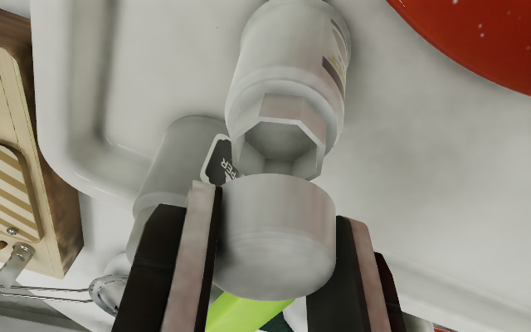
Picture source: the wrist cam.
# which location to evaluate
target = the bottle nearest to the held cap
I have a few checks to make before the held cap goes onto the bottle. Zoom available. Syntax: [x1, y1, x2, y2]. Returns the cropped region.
[140, 50, 380, 290]
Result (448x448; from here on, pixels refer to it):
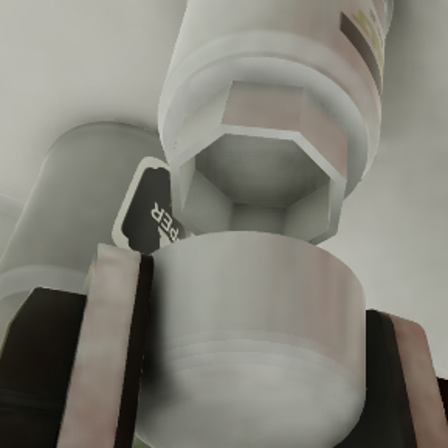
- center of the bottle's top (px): (255, 199)
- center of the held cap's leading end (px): (241, 313)
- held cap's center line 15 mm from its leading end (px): (240, 422)
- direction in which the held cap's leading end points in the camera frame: [0.01, -0.73, 0.69]
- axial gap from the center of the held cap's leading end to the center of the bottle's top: 15.8 mm
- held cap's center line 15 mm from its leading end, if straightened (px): (224, 416)
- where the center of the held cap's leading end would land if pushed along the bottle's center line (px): (254, 230)

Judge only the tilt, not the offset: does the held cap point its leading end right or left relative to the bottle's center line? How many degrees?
left, 8°

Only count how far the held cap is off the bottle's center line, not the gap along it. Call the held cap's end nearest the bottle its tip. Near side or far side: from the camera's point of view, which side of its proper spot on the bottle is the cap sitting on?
Far side

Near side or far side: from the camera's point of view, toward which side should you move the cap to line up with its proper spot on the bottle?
Near side

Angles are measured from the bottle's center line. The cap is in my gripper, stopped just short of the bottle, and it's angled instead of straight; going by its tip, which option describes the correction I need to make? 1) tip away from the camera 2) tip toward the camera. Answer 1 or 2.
1

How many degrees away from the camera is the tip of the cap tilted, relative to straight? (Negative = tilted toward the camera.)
-4°
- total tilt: 8°
